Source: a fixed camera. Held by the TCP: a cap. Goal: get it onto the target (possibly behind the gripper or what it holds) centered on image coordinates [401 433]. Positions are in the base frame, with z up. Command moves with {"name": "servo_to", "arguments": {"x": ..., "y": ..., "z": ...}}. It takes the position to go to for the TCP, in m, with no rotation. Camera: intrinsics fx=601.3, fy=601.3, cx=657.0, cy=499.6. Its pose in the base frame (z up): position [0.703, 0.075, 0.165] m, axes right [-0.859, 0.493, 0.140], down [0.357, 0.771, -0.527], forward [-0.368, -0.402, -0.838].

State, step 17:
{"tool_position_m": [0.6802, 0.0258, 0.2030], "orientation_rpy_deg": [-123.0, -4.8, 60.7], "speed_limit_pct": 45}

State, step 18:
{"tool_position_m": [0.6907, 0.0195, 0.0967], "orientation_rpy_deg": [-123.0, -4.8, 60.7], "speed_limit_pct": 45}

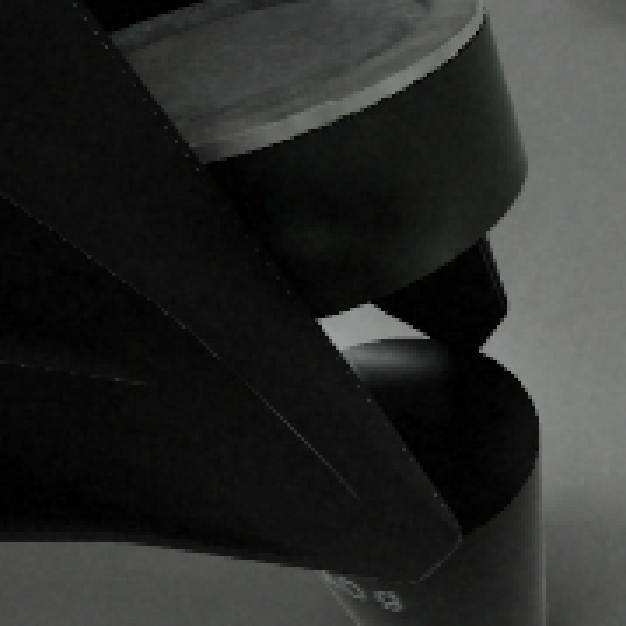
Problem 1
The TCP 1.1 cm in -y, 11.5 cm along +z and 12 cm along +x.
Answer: {"name": "servo_to", "arguments": {"x": 0.8107, "y": 0.0085, "z": 0.2117}}
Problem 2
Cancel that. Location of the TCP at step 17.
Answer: [0.6802, 0.0258, 0.2030]
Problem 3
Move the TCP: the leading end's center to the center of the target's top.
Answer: {"name": "servo_to", "arguments": {"x": 0.6910, "y": 0.0194, "z": 0.0604}}
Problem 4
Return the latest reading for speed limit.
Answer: 45%
